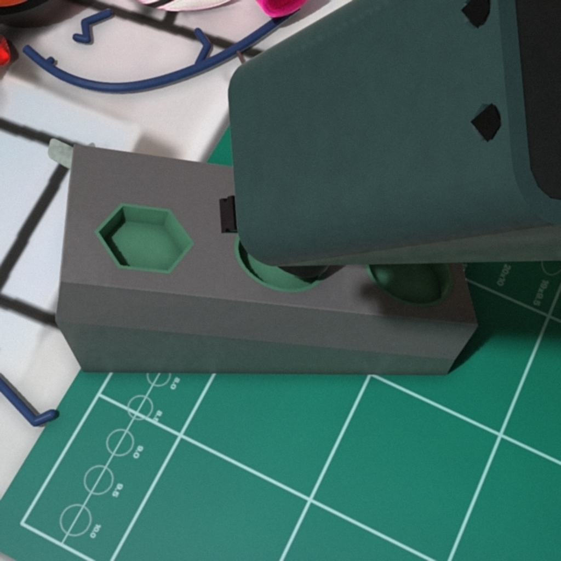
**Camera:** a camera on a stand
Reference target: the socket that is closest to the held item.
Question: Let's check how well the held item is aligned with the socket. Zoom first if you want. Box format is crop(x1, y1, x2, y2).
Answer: crop(210, 170, 370, 330)
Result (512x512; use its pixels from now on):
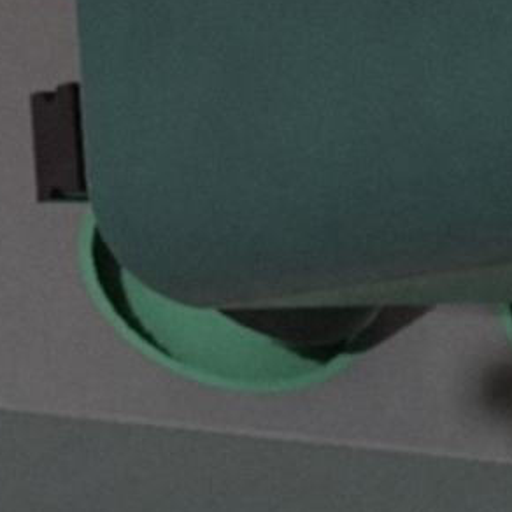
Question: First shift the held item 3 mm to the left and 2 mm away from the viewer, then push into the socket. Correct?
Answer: No. Tilt the held item's tail end 6° to the left and 10° toward the viewer, pivoting on its leading end. Then make that move, and guide it straight in.
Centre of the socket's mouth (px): (229, 269)
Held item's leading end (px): (266, 261)
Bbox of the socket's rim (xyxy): [91, 164, 366, 380]
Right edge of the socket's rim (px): (361, 322)
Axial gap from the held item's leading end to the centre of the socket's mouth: 5 mm
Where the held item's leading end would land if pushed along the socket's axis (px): (253, 291)
